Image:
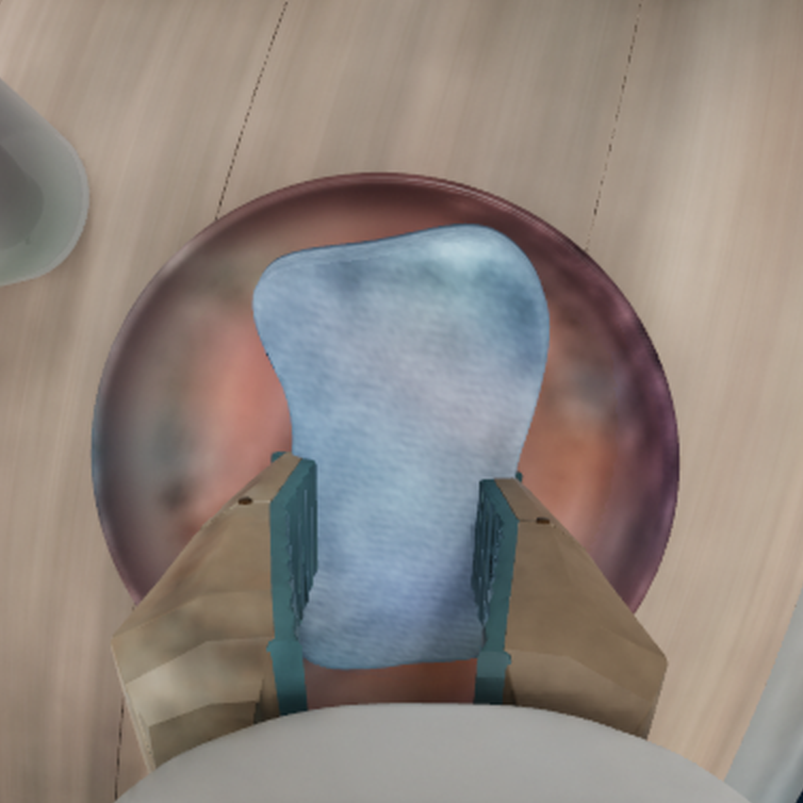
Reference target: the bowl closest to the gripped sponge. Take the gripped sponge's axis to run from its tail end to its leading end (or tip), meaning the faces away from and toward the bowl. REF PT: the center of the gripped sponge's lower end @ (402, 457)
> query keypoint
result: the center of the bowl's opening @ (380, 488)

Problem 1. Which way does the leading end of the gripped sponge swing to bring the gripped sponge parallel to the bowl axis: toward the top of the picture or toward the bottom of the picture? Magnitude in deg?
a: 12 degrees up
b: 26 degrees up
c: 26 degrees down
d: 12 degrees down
d

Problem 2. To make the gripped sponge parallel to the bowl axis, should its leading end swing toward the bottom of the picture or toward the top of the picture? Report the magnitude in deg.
Down, 12 degrees

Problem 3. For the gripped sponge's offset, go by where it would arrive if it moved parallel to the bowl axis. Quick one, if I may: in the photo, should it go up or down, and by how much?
Down, 18 mm

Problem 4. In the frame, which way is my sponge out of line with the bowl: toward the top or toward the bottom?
top

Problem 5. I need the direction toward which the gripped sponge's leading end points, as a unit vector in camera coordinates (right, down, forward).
[-0.07, -0.14, 0.99]

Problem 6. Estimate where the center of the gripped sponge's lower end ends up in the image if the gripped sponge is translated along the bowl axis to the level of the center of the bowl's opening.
(403, 436)

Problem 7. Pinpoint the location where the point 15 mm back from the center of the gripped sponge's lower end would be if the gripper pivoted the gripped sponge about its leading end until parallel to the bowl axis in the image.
(401, 470)

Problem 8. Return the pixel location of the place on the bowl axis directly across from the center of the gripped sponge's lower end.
(375, 517)

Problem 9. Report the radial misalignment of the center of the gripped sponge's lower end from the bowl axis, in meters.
0.019 m
